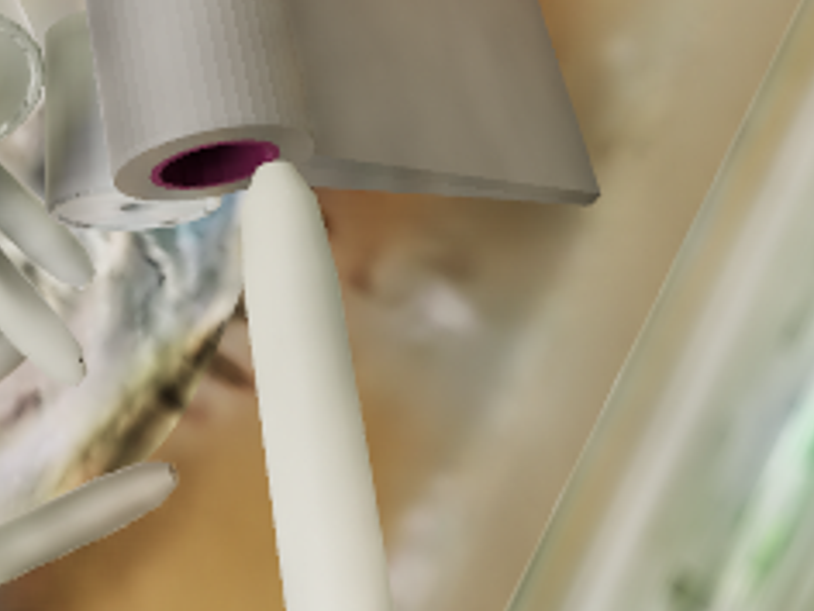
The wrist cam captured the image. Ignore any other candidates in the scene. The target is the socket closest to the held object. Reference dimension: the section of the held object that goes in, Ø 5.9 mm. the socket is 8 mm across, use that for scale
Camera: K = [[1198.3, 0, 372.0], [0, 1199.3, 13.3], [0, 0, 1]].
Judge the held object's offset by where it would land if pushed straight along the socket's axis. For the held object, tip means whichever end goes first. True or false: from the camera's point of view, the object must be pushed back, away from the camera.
True
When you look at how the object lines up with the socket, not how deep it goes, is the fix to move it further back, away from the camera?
Yes
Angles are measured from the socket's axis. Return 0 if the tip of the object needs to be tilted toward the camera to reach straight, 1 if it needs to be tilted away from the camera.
0
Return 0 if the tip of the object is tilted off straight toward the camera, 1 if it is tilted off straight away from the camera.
1
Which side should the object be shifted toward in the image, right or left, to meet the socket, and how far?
Left, 3.8 mm
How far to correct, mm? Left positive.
3.8 mm
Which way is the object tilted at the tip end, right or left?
Right
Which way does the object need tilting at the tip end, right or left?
Left
